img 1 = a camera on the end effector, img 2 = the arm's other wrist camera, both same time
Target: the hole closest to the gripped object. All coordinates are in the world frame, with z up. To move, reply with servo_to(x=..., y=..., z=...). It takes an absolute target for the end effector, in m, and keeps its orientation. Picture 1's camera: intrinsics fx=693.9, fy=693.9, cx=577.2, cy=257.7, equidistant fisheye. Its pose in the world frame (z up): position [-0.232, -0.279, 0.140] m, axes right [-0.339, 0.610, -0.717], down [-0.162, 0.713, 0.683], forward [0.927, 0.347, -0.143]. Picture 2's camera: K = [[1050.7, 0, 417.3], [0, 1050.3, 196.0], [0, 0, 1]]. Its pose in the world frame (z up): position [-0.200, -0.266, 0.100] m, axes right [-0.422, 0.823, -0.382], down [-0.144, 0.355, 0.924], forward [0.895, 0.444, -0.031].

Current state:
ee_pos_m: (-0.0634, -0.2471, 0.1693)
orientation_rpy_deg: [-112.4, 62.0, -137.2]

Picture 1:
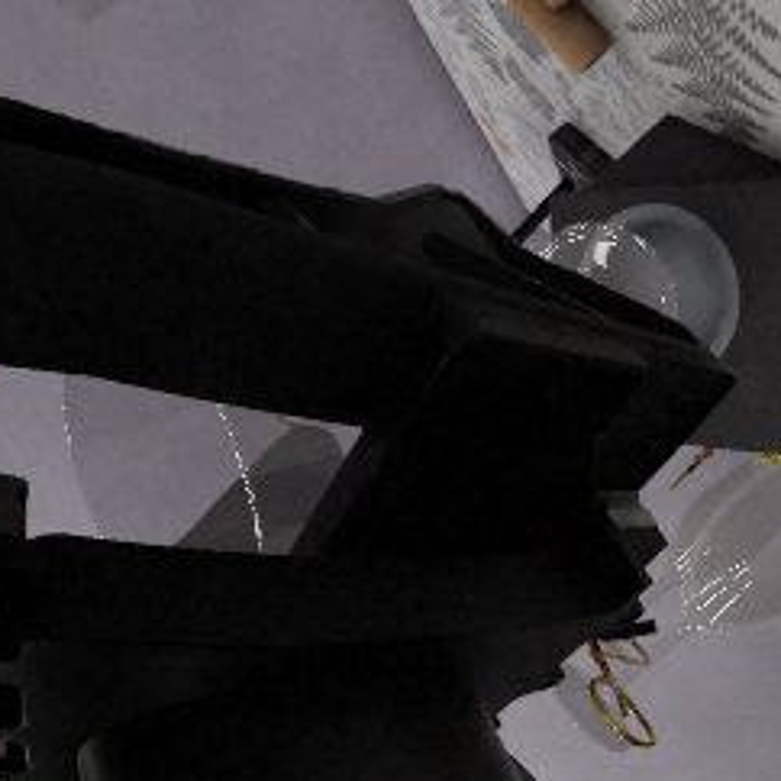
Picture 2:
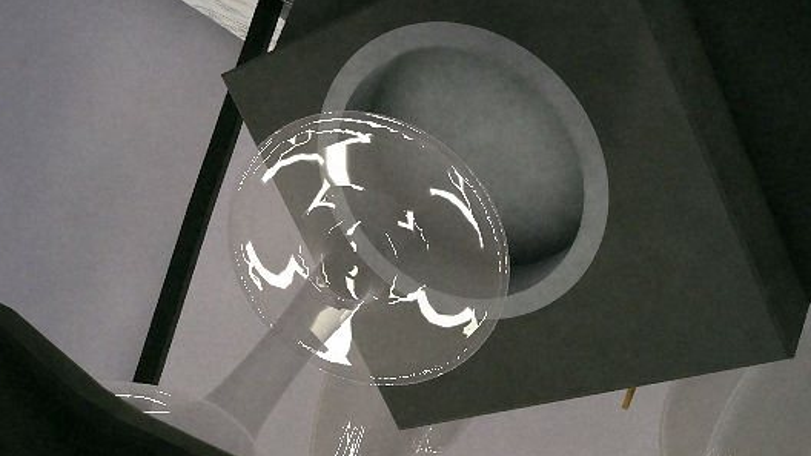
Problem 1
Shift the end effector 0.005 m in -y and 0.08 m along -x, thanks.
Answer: servo_to(x=-0.1434, y=-0.2521, z=0.1693)
